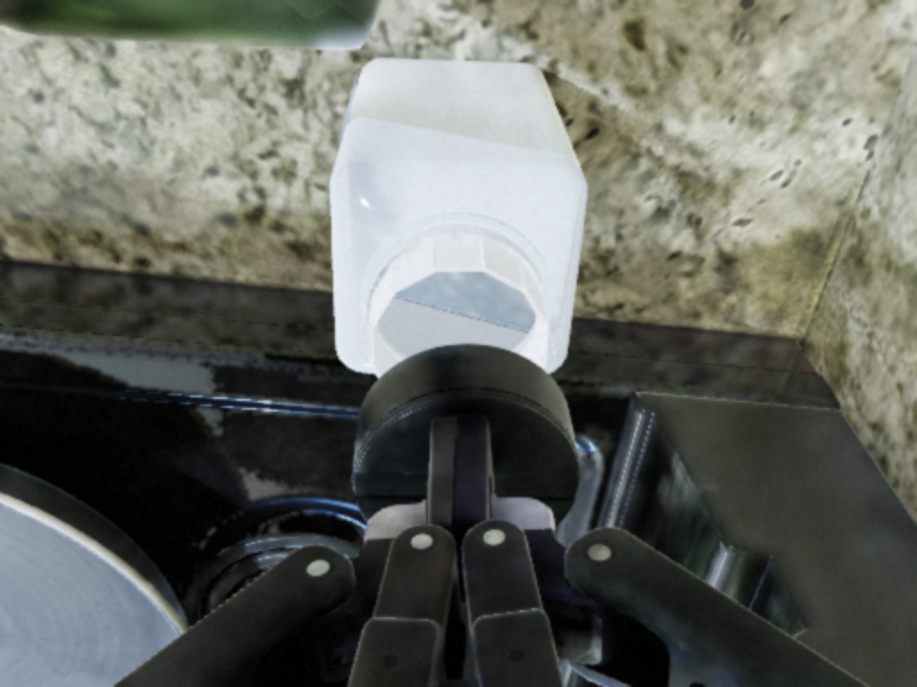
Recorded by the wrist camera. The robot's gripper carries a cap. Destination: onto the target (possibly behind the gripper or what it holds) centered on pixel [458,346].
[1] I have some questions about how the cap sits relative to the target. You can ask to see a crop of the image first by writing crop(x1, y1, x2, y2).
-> crop(230, 200, 610, 580)
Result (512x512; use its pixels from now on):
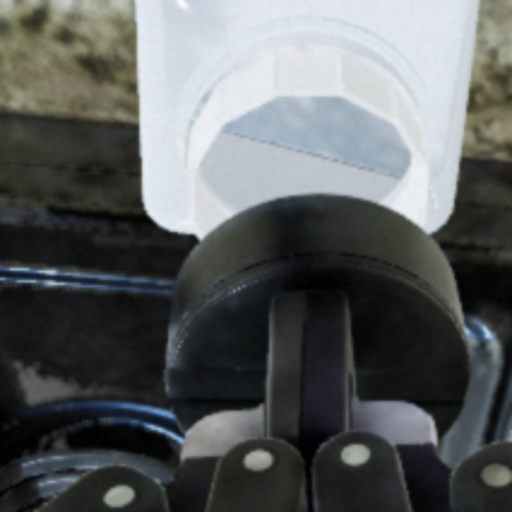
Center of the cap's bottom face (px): (314, 308)
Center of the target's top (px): (307, 197)
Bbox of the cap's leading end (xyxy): [171, 191, 455, 410]
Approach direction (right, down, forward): [-0.03, -0.53, 0.85]
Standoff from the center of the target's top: 17 mm
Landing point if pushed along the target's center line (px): (312, 257)
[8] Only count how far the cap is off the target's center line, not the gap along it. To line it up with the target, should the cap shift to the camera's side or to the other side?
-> the camera's side
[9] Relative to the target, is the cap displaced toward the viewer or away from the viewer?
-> Away from the viewer
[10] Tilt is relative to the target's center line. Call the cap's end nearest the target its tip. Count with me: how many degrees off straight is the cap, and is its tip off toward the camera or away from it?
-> 4 degrees, toward the camera.
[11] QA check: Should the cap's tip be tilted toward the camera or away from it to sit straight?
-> The tip should be tilted 4° away from the camera.
